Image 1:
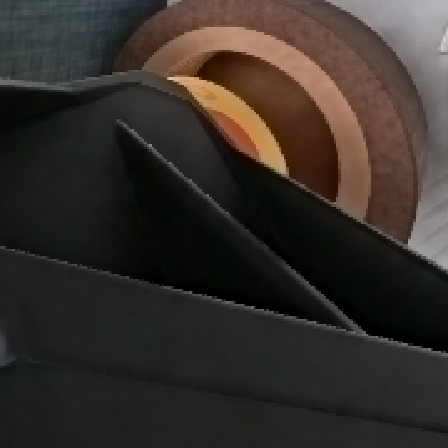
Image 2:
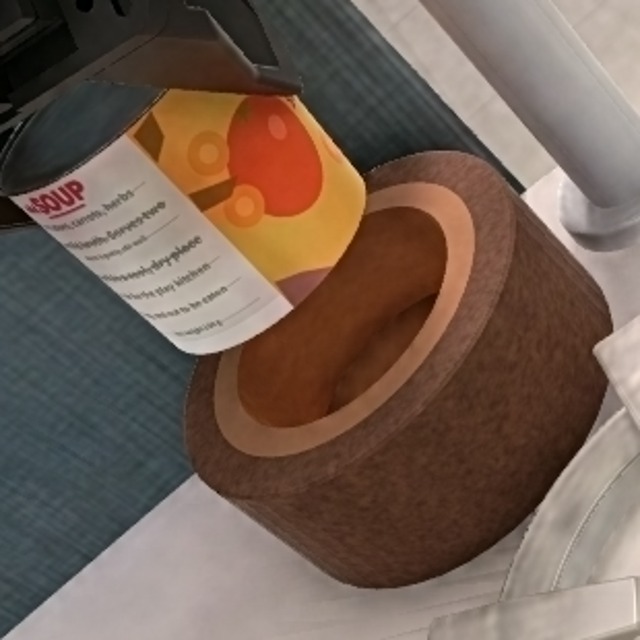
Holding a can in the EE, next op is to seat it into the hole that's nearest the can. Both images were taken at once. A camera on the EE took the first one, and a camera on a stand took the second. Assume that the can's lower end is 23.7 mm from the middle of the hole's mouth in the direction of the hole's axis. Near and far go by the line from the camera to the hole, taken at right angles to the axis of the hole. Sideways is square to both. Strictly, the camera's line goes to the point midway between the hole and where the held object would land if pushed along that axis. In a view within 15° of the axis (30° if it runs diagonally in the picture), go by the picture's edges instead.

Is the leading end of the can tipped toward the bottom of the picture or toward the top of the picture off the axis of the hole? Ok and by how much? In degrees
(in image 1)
Down, 4°
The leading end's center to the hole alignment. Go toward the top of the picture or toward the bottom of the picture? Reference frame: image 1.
Up
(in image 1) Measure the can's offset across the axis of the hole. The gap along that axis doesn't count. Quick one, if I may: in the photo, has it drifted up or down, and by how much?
Down, 2 mm
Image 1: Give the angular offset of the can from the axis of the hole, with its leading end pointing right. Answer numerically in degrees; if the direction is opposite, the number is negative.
2
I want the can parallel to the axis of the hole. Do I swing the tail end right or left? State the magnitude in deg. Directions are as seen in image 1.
Right, 2°
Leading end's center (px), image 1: x=188, y=179
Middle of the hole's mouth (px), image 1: x=228, y=152
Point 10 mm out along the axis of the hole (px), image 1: x=215, y=161
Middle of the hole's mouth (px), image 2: x=338, y=312
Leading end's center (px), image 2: x=265, y=256
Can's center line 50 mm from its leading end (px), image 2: x=120, y=104
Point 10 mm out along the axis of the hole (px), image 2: x=311, y=288
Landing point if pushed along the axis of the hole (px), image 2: x=329, y=314
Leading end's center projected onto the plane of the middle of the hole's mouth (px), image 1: x=221, y=156
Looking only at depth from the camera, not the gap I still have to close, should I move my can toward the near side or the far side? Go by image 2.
Toward the near side.
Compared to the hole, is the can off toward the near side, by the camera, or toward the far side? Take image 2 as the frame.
Toward the far side, 3 mm.
